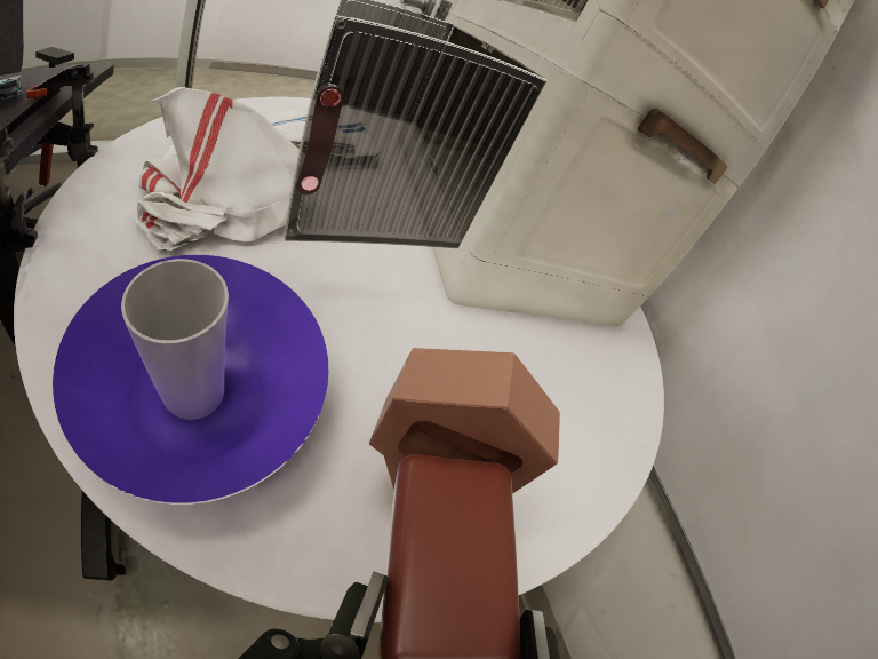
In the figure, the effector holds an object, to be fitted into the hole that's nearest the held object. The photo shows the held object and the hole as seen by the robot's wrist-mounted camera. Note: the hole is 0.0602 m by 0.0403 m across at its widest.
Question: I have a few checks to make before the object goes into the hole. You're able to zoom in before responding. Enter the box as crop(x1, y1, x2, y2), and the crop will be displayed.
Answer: crop(260, 279, 640, 659)
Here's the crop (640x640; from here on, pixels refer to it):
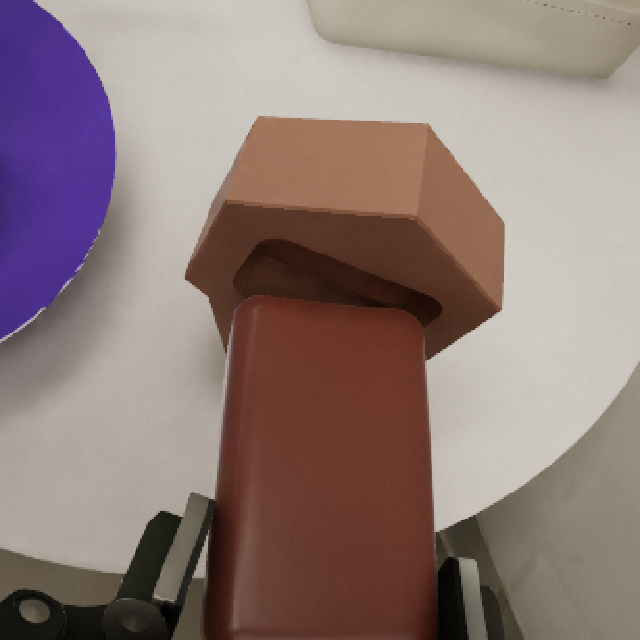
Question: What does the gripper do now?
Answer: Swing the object's tail end 10° left, pivoting on its leading end. Turn it 12° clockwise, as seen from its tail end. Shift the object 1.9 mm right and 1.9 mm towards the camera. Then push it straight in.
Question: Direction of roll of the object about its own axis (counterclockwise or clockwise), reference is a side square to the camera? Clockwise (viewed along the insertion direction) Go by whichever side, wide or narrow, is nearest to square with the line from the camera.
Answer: clockwise
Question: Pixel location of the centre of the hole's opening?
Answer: [335, 298]
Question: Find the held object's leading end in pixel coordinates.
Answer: [323, 321]
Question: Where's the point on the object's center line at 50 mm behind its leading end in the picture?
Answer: [319, 481]
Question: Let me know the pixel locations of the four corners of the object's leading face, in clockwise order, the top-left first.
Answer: [248, 288], [413, 306], [387, 348], [239, 332]
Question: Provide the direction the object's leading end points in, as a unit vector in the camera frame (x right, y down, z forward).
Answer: [0.04, -0.66, 0.75]
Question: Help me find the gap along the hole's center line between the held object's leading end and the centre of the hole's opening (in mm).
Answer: 7.6 mm
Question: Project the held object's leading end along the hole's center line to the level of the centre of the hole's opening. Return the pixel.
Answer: [328, 300]
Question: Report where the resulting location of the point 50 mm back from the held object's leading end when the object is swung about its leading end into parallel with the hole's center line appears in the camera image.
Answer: [285, 478]
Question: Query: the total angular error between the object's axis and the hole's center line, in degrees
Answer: 10°
